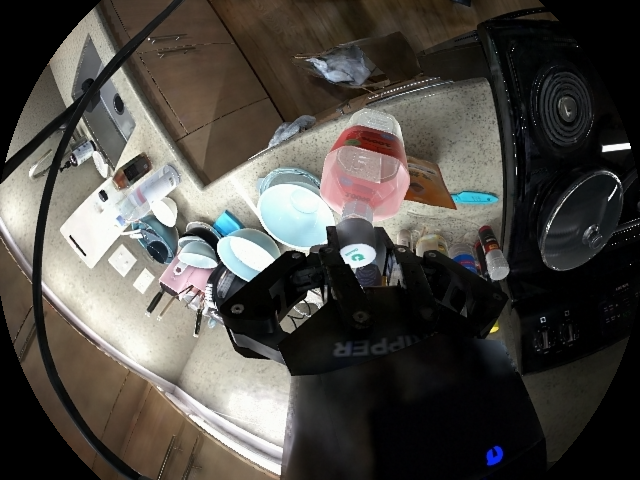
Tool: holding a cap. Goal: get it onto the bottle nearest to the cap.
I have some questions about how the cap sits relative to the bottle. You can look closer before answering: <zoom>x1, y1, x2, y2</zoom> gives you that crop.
<zoom>300, 170, 400, 270</zoom>
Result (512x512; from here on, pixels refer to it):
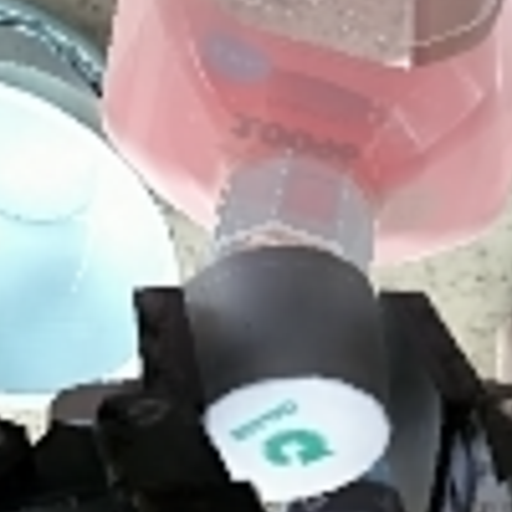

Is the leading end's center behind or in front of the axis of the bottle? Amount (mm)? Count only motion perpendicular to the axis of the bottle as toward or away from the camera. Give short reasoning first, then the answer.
Leading end at (273, 321), bottle at (279, 291)
Gap along the axis ≈ 7.3 mm
Pushed straight on, it lands at (279, 290)
Its miss has a component of 0.6 px toward the viewer
Scale that way ≈ 4.81 px/mm
Offset = 0.6 / 4.81 = 0.1 mm
=> In front, 0.1 mm

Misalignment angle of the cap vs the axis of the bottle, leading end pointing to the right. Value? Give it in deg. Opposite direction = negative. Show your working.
Leading end at (273, 321)
20 mm back along its center line: (287, 424)
If it were straight, that would be at (252, 414)
The difference has a component of 36.3 px to the right
At about 7.08 px/mm, that's 36.3 / 7.08 = 5.1 mm
Its back end leans asin(5.1 / 20) = 15° that way, so its leading end points to the left
=> -15

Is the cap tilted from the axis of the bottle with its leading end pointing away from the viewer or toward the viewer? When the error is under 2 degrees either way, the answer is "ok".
Toward

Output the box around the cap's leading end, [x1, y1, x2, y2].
[166, 243, 379, 388]

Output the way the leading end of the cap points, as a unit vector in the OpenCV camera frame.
[0.00, -0.75, 0.66]
